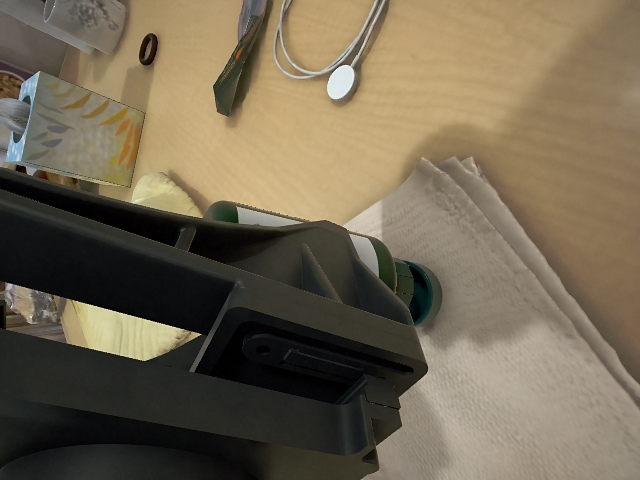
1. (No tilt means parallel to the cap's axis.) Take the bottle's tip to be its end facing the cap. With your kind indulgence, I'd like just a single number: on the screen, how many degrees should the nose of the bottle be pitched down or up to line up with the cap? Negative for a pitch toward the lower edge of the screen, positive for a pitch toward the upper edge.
+4°
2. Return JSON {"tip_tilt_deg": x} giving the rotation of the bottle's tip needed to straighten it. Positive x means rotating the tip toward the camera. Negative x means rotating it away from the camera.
{"tip_tilt_deg": -21}
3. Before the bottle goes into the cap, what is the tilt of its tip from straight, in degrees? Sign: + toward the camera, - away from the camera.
+21°
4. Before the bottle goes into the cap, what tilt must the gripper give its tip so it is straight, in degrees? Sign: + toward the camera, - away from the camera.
-21°
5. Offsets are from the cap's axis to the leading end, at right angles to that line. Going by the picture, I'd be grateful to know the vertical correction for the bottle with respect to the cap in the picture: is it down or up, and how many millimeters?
Down, 3.0 mm
